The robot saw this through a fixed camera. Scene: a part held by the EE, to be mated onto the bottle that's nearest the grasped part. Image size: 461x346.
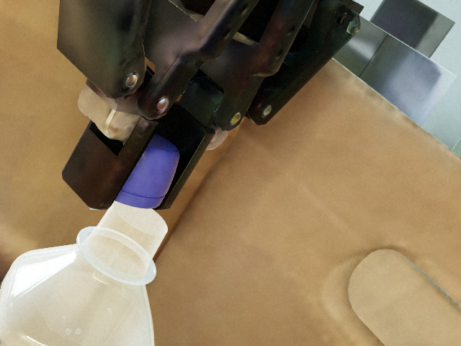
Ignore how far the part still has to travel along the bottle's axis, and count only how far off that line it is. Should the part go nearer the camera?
No

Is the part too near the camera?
Yes

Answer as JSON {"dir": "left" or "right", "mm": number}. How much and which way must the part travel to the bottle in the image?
{"dir": "right", "mm": 10}

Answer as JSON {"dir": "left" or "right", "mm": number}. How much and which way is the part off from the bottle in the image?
{"dir": "left", "mm": 10}

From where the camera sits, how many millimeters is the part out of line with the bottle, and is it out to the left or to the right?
10 mm, to the left

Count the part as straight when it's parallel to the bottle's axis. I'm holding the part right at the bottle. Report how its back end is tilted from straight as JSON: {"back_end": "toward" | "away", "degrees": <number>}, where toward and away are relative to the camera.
{"back_end": "away", "degrees": 6}

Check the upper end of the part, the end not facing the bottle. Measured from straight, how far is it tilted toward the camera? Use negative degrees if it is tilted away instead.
-6°

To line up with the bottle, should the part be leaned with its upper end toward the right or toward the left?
Its upper end should be leaned toward the right.
